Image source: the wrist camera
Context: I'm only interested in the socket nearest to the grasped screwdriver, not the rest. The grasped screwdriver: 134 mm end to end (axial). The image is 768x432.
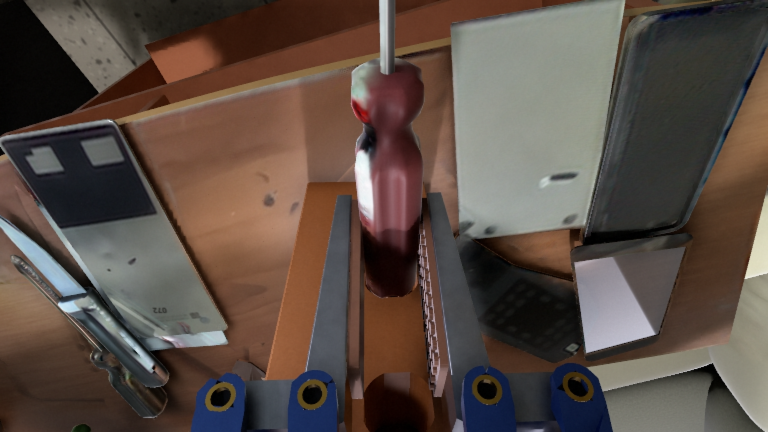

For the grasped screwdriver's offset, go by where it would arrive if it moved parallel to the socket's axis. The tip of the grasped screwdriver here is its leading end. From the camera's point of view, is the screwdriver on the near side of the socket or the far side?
The near side.
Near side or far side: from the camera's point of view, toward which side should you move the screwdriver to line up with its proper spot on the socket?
Far side
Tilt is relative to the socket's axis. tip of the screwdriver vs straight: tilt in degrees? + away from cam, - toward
+12°
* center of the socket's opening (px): (391, 276)
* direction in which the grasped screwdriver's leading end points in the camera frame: [0.02, 0.66, 0.75]
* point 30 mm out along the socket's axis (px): (392, 217)
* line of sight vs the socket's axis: 45 degrees
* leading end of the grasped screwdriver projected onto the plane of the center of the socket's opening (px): (390, 299)
